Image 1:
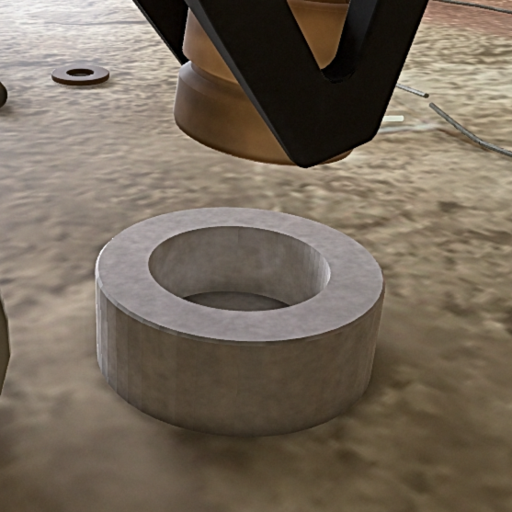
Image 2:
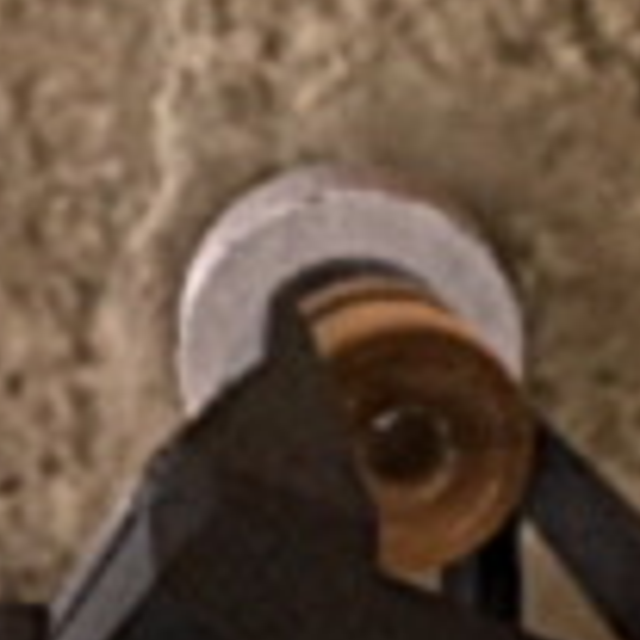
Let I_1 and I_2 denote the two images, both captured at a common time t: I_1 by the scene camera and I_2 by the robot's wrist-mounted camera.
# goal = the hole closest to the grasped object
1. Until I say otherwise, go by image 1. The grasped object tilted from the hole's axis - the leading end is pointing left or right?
left

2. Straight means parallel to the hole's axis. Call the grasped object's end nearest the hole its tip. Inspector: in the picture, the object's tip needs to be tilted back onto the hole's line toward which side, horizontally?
Right

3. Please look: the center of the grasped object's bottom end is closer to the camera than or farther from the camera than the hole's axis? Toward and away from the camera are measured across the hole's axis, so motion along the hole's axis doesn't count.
farther

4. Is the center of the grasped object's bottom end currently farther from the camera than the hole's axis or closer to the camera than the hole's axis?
farther

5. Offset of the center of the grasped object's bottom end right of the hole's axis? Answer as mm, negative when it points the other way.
+3

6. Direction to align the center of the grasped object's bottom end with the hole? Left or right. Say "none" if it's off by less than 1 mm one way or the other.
left

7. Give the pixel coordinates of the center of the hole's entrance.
[238, 264]

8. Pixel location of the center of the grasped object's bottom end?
[262, 133]

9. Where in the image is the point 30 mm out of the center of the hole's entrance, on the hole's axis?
[249, 113]

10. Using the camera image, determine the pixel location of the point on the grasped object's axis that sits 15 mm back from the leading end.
[279, 51]

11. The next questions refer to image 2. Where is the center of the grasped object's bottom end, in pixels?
[365, 389]

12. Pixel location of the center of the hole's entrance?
[352, 359]

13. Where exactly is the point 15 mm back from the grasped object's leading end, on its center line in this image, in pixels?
[387, 425]

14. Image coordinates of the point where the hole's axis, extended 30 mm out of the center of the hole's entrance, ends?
[370, 438]

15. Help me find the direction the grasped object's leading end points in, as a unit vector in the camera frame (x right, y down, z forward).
[-0.14, -0.23, 0.96]

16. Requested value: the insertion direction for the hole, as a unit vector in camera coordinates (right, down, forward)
[-0.04, -0.30, 0.95]

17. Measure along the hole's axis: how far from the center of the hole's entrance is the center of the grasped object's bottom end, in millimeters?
25 mm

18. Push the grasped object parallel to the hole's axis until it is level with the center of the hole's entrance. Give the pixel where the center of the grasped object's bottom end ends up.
[351, 328]

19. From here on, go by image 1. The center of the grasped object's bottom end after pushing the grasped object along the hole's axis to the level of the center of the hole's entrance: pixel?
[252, 255]

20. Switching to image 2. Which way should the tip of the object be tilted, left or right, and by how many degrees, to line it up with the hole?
Right, 6.5 degrees

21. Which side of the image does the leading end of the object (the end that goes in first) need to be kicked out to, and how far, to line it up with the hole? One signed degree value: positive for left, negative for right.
-6.5°
